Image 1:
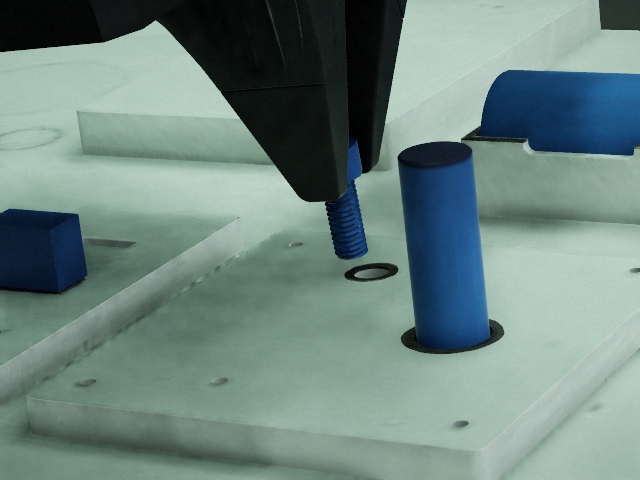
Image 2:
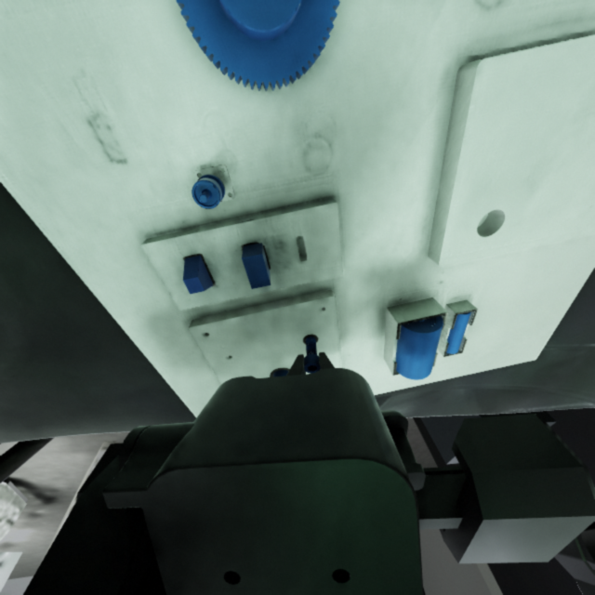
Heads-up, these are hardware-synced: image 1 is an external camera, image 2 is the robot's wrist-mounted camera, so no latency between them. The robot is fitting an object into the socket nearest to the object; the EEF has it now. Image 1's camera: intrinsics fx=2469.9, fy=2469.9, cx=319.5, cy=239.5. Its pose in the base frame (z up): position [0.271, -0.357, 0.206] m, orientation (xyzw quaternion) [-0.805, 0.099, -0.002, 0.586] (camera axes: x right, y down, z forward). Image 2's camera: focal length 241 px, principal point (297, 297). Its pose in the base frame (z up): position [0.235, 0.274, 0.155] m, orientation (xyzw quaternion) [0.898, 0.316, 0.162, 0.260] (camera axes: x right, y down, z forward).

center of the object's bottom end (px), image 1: (351, 252)
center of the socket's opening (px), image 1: (371, 271)
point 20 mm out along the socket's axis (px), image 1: (362, 191)
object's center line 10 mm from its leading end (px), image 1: (344, 214)
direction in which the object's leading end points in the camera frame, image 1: [0.18, 0.89, 0.41]
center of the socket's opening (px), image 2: (310, 339)
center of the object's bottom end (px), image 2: (310, 339)
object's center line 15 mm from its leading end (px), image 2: (311, 354)
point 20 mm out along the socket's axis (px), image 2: (315, 358)
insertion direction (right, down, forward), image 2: [-0.13, -0.57, 0.81]
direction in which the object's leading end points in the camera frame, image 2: [0.00, -0.58, 0.81]
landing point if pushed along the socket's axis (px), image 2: (309, 335)
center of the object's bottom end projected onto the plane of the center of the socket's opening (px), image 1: (353, 270)
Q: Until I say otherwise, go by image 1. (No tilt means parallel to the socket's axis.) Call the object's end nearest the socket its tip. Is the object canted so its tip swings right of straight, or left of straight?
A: Right
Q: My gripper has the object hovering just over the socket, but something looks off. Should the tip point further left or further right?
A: Further left.
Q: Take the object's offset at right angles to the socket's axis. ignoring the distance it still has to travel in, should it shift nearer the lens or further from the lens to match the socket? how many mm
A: nearer the lens, 2.4 mm
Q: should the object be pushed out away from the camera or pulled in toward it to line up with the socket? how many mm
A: pulled in toward the camera, 2.4 mm
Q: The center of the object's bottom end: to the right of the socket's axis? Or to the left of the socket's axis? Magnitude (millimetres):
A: 4.1 mm left
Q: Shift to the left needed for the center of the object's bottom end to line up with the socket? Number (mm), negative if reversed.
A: -4.1
